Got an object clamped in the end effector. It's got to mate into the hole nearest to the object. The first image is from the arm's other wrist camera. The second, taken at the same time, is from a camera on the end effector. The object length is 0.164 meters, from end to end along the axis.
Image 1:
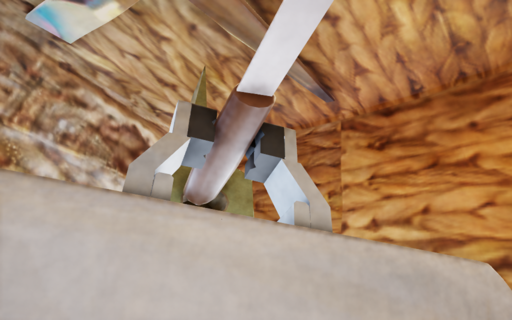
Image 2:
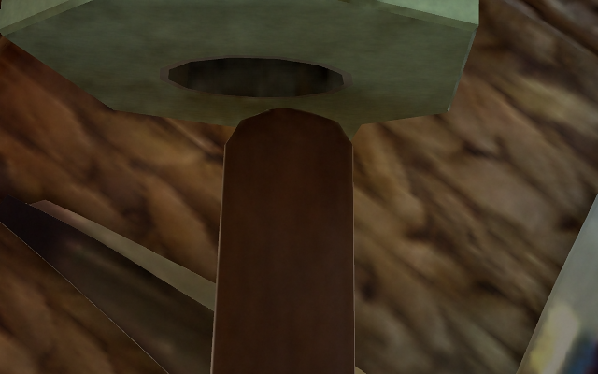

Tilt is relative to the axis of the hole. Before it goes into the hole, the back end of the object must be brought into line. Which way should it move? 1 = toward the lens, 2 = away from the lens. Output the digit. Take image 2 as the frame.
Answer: 1

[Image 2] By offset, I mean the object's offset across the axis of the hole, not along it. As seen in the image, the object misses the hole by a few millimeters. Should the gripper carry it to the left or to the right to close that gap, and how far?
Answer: To the left, 4.8 mm

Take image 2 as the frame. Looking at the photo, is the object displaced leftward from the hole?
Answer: No
